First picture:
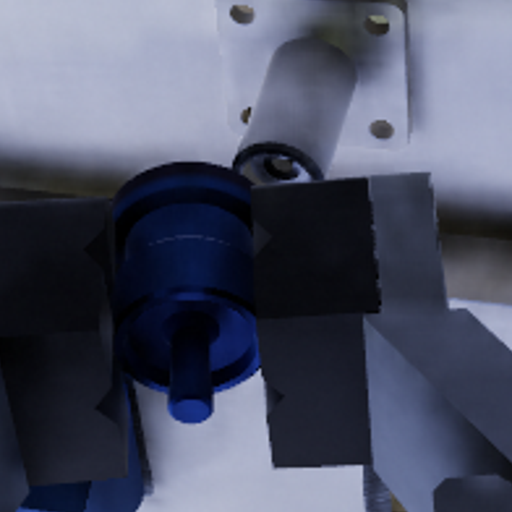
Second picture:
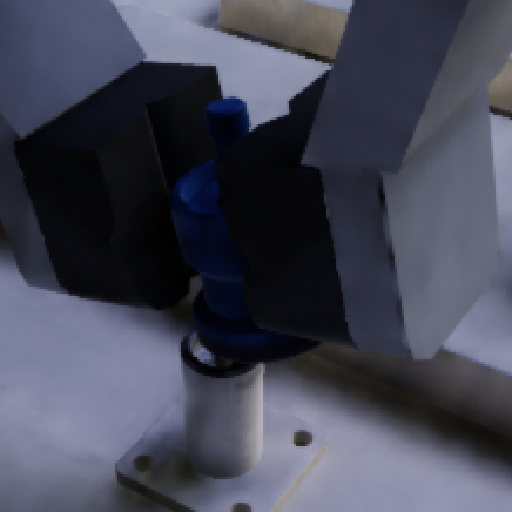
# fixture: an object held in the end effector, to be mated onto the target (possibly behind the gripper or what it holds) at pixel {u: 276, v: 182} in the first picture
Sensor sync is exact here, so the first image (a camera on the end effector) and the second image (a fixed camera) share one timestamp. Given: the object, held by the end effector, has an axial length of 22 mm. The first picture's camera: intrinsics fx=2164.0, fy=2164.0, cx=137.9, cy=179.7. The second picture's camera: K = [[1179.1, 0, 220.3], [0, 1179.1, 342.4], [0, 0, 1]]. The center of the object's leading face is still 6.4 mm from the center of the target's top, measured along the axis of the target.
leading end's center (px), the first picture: (189, 218)
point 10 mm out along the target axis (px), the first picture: (250, 261)
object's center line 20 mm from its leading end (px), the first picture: (190, 394)
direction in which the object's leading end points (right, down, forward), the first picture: [0.01, -0.68, 0.73]
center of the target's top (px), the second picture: (222, 345)
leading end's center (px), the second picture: (272, 322)
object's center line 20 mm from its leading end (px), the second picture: (228, 124)
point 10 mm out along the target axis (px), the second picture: (221, 265)
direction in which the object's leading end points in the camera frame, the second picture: [0.21, 0.83, 0.52]
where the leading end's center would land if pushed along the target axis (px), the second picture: (270, 372)
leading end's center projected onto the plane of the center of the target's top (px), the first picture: (207, 169)
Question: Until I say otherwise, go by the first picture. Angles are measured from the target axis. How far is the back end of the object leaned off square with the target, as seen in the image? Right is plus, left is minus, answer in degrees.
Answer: 14.2°
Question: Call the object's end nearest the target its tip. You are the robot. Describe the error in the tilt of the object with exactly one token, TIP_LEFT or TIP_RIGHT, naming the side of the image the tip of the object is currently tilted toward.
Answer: TIP_LEFT
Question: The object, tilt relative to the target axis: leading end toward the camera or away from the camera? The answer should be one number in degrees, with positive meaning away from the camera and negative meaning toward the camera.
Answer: 3.6
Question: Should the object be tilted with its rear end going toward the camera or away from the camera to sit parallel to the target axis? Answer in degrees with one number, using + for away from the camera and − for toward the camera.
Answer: 3.6
